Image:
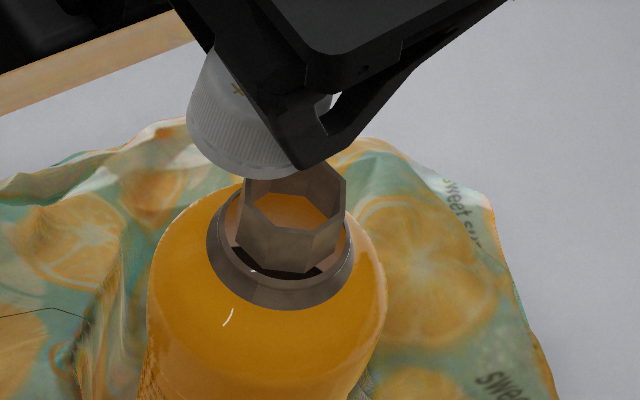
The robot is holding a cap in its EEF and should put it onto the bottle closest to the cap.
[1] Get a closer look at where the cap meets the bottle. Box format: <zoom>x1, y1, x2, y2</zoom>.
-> <zoom>50, 0, 360, 310</zoom>
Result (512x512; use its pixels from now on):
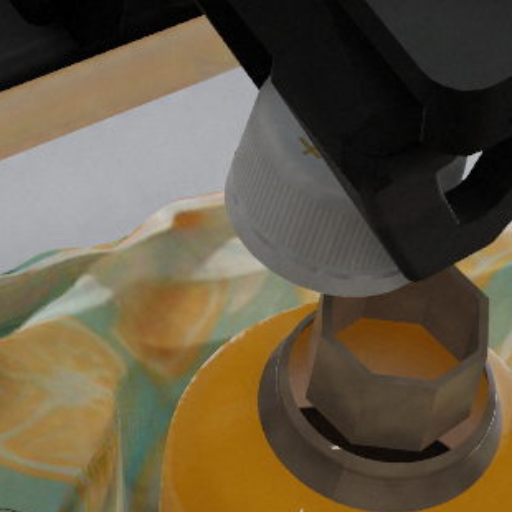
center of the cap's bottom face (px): (332, 212)
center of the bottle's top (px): (406, 316)
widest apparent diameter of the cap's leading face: 223 px
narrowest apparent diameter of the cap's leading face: 160 px
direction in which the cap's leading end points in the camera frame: [-0.25, 0.63, 0.74]
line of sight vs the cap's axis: 43.5°
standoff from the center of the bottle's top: 16.0 mm
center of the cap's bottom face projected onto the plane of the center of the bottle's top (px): (316, 279)

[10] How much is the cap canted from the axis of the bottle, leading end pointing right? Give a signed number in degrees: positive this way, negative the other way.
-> -4.3

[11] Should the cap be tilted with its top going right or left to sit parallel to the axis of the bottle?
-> left

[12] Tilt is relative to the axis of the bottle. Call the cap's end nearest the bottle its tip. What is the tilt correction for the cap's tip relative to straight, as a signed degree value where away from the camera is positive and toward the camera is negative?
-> +5.6°

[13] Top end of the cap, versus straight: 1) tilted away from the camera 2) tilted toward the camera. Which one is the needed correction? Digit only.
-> 2

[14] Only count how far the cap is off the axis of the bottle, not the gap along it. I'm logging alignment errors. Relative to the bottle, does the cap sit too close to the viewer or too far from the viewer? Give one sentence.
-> It sits too far from the viewer.

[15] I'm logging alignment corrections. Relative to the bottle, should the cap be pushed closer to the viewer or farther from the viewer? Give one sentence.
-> It should be pushed closer to the viewer.
